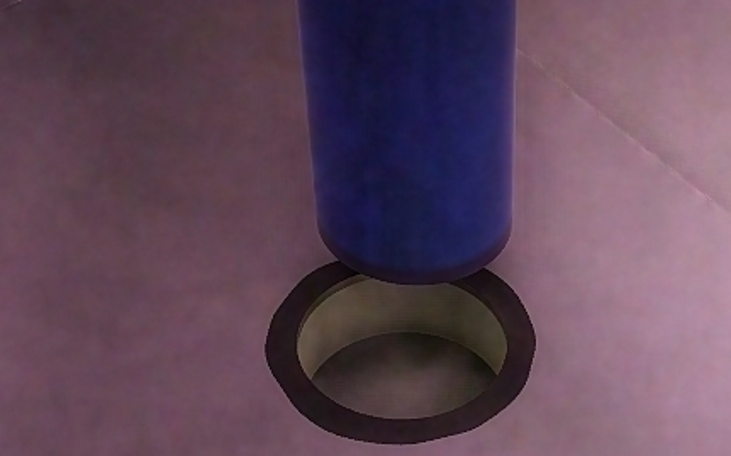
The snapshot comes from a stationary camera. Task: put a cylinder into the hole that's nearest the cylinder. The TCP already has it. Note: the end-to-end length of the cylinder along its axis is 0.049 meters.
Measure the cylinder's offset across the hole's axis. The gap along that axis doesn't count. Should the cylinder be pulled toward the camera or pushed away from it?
pulled

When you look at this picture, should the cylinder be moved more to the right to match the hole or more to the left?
left
